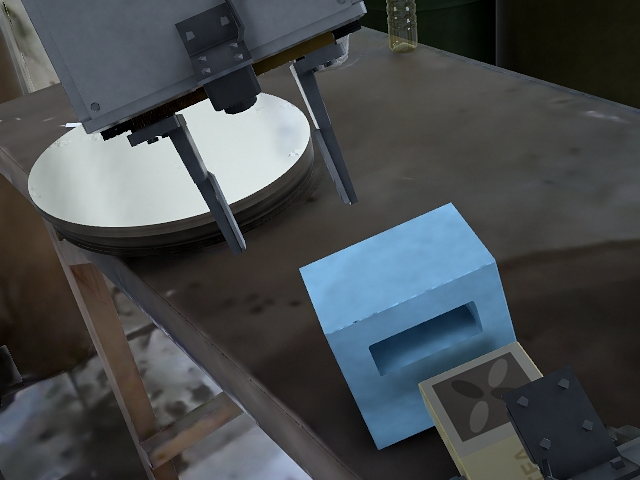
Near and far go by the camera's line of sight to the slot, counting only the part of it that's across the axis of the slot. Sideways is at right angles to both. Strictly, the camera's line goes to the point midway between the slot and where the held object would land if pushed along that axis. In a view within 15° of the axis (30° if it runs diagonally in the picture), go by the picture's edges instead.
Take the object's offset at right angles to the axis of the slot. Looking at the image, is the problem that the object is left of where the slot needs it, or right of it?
It's right of it.
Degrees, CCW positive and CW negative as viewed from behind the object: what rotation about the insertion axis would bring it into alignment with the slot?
1.6°
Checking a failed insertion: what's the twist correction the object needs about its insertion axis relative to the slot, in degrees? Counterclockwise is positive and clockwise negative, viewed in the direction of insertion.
1.6°
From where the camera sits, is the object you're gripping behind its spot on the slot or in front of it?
Behind
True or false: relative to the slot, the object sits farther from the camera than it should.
True
